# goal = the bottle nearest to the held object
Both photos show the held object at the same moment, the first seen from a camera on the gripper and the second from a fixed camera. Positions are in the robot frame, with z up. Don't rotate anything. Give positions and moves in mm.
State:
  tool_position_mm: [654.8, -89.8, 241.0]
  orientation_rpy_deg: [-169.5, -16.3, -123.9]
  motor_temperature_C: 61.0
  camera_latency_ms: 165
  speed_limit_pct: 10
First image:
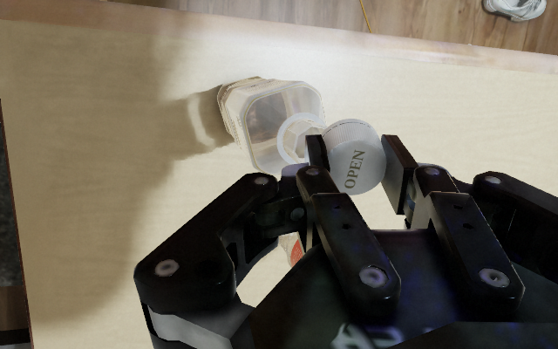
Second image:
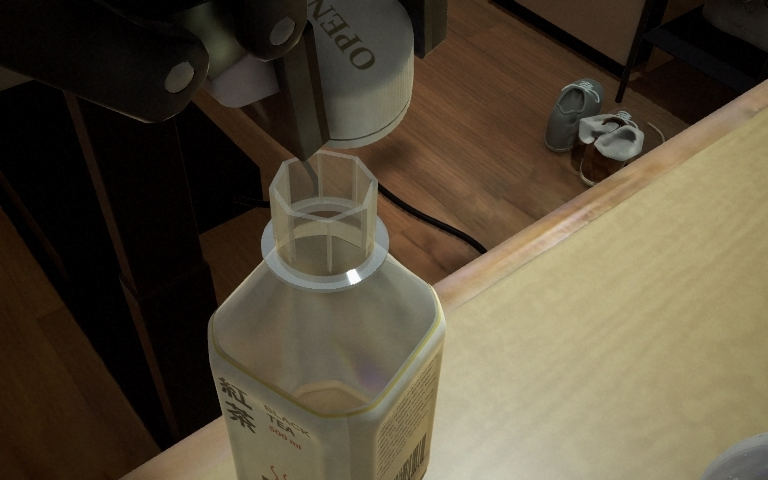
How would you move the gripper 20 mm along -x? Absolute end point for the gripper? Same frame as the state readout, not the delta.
[634.8, -89.8, 241.0]
